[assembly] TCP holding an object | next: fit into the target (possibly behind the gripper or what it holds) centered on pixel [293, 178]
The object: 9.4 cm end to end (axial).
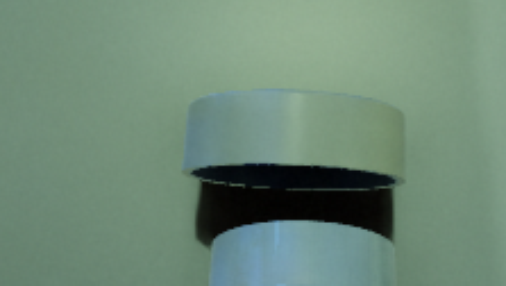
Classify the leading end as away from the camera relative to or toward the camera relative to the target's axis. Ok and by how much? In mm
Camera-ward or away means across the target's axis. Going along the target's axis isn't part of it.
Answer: Can't tell exactly from this view: probably between 8.0 mm toward and 7.0 mm away. A closer look or another angle would help.
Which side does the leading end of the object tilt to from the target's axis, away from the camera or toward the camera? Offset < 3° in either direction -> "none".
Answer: away
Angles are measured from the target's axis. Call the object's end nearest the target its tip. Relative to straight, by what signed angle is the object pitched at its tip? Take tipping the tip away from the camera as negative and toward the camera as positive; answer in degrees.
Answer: -13°
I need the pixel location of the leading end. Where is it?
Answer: (303, 249)
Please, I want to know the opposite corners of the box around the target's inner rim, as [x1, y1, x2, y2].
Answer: [192, 164, 395, 189]
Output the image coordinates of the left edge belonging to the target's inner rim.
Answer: (190, 173)
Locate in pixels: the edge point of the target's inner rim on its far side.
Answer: (293, 188)
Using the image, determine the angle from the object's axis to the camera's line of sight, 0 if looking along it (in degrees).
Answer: 74°
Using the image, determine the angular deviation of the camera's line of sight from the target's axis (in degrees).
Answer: 84°
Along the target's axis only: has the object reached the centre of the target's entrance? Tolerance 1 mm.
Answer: no
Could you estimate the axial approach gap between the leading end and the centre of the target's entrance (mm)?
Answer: 11.7 mm
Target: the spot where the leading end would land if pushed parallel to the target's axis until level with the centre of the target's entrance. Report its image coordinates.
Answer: (305, 177)
